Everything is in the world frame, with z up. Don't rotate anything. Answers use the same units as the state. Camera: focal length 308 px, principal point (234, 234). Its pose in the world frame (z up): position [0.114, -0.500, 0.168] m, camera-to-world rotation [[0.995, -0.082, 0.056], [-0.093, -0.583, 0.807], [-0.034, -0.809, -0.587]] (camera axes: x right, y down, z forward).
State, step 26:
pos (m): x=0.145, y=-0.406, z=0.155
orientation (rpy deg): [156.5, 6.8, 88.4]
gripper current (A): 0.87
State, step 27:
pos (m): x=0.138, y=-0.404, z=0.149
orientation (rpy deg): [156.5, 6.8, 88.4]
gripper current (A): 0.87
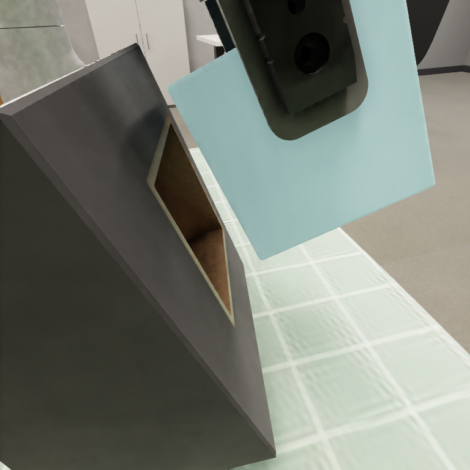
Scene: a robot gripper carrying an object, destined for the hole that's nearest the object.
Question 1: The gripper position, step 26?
x=0.145, y=-0.406, z=0.155
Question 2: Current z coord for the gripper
0.149 m
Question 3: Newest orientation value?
[156.5, 6.8, 88.4]
